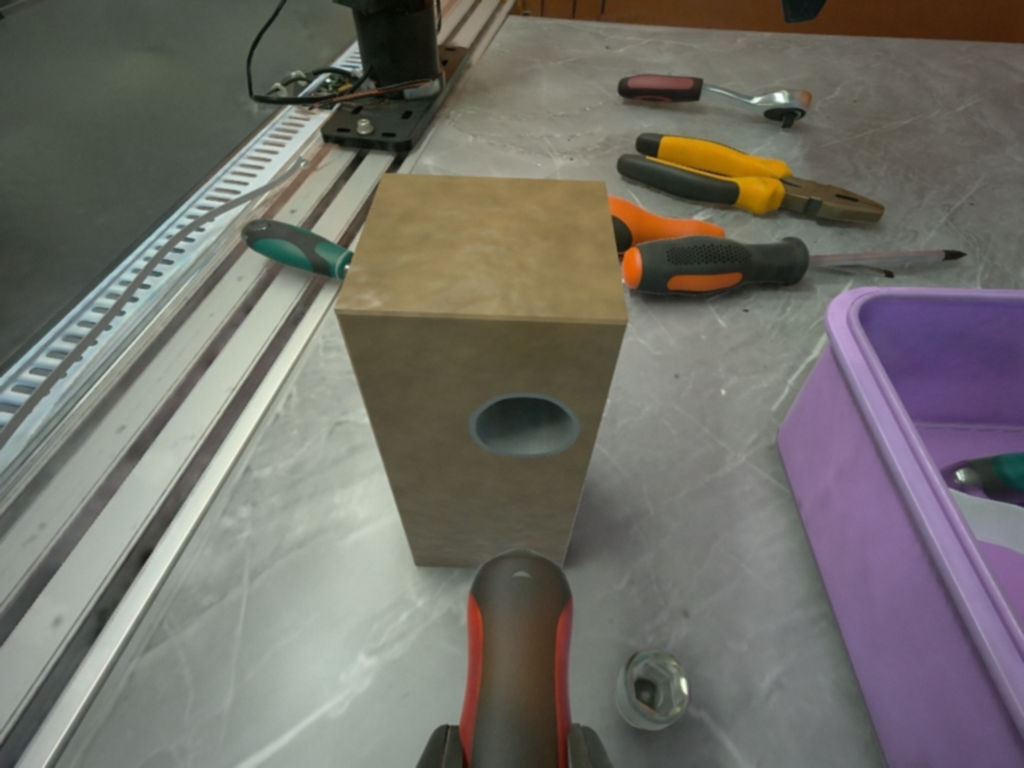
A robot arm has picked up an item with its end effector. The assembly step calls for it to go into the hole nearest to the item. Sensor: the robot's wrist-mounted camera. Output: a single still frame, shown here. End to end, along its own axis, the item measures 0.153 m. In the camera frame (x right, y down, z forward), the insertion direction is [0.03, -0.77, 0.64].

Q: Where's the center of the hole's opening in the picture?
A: (524, 428)
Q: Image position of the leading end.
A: (522, 555)
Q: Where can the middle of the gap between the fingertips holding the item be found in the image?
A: (514, 762)
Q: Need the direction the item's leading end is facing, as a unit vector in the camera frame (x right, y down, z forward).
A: [0.05, -0.83, 0.56]
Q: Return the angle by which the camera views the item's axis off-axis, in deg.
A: 74 deg
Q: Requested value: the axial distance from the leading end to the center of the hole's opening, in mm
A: 29 mm
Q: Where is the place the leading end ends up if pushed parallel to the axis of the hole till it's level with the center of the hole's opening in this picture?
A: (523, 434)
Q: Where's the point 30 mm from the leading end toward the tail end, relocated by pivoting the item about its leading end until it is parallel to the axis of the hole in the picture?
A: (519, 736)
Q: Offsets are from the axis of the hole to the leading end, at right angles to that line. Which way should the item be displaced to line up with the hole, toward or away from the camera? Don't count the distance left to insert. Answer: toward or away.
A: toward
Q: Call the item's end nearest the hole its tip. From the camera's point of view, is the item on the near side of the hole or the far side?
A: The far side.
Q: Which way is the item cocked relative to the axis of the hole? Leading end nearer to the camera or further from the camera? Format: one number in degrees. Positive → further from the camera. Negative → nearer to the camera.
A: -5
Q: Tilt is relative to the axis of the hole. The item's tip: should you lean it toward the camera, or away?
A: away
